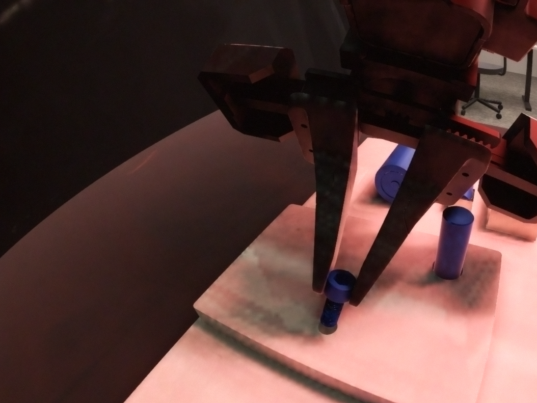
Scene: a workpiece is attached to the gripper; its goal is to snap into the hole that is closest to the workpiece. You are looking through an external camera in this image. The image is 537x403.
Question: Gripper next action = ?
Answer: Swing the workpiece's top 17.6° left, pivoting on its lower end. Move the workpiece 0.7 mm left and 1.7 mm closer to the camera. Then guide it straight in.
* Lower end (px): (328, 321)
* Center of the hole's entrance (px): (327, 326)
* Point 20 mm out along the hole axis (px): (323, 300)
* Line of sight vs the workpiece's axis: 40.2°
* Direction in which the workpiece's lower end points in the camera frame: [-0.13, 0.78, 0.61]
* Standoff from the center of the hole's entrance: 1.8 mm
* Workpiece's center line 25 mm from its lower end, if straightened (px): (322, 286)
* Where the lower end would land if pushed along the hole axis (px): (328, 323)
